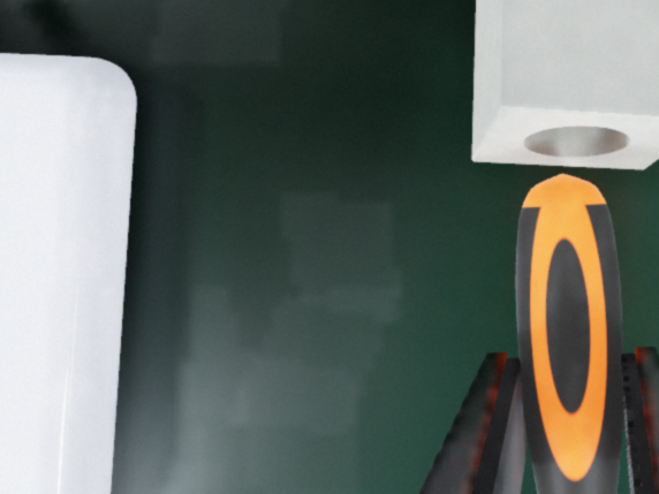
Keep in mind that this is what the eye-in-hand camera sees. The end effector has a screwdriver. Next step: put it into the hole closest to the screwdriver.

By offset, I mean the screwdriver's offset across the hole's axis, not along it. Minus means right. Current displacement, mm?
3.3 mm

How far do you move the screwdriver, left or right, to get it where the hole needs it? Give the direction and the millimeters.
3.3 mm right

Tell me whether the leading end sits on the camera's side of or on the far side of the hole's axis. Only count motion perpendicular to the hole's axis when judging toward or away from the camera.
far side

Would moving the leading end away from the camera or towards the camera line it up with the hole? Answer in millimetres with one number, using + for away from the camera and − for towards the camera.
-2.8

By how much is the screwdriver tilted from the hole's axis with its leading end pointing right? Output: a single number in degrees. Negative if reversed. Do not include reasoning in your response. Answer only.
-1

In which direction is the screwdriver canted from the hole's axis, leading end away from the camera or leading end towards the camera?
towards

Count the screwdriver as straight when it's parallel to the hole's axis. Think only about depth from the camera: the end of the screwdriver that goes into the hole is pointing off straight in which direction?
Toward the camera
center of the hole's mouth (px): (576, 142)
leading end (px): (562, 173)
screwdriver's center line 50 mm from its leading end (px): (573, 417)
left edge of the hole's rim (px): (523, 143)
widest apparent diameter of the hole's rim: 107 px
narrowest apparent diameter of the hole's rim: 31 px
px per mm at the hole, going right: 4.6
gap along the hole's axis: 6.1 mm
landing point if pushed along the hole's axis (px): (562, 146)
